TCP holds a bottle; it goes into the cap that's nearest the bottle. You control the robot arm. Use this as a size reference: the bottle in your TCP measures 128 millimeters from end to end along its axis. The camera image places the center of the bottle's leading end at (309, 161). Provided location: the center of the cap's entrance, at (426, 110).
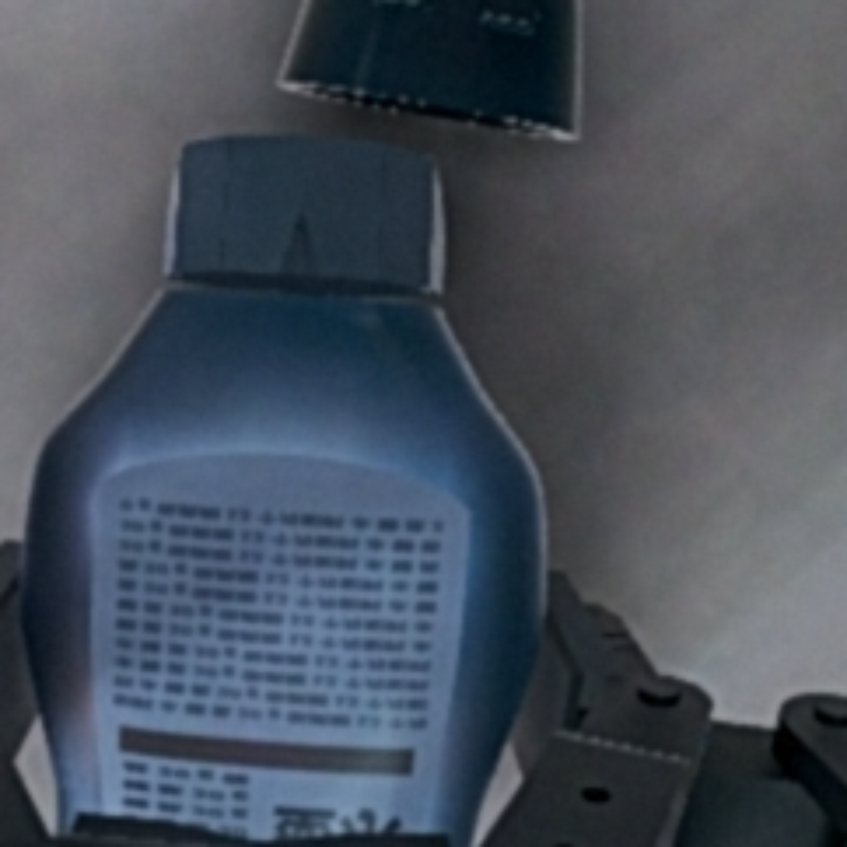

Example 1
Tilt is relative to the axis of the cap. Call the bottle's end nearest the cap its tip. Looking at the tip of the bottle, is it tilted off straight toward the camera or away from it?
Away

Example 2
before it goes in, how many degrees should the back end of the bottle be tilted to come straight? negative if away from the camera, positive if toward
-12°

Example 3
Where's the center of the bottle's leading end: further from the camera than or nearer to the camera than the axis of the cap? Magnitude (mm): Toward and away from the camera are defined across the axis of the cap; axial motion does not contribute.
Can't tell exactly from this view: probably between 28.0 mm nearer and 1.0 mm further. A closer look or another angle would help.

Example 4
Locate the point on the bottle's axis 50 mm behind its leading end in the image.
(284, 552)

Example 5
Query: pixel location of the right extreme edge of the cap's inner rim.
(555, 135)

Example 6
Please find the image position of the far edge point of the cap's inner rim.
(419, 114)

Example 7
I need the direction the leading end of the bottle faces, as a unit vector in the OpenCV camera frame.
[0.06, -1.00, 0.05]

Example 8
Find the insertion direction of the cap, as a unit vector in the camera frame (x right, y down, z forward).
[0.17, -0.97, -0.16]

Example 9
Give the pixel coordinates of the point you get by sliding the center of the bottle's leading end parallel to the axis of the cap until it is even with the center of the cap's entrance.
(321, 91)

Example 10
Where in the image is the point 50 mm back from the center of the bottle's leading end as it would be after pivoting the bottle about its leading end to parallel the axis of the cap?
(246, 527)

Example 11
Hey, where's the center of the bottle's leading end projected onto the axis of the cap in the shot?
(414, 179)
